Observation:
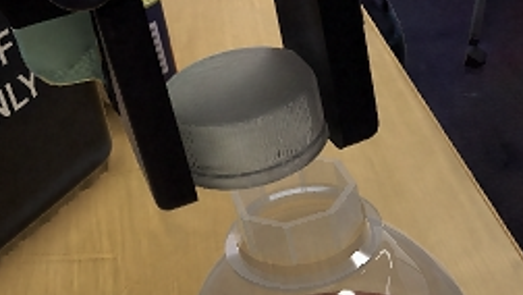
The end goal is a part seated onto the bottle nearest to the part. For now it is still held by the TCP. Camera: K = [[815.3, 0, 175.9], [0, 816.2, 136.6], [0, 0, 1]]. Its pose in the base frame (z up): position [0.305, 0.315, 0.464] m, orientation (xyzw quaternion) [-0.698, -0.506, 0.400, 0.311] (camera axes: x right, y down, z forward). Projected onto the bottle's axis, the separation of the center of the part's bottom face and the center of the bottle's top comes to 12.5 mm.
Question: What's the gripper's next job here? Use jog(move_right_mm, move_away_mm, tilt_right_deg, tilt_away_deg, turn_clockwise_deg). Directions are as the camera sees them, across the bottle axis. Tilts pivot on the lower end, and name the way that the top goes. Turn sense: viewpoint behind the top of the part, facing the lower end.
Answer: jog(5.9, 1.1, 0, 1, 0)

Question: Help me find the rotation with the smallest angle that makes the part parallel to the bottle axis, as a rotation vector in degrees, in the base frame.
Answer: [0, -1, 0]

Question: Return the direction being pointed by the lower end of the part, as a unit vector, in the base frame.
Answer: [-0.02, 0.00, -1.00]
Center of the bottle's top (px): (292, 188)
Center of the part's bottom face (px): (247, 142)
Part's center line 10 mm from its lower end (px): (236, 93)
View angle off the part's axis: 58.1 degrees
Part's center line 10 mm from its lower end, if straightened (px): (236, 93)
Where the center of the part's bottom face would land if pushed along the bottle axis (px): (261, 198)
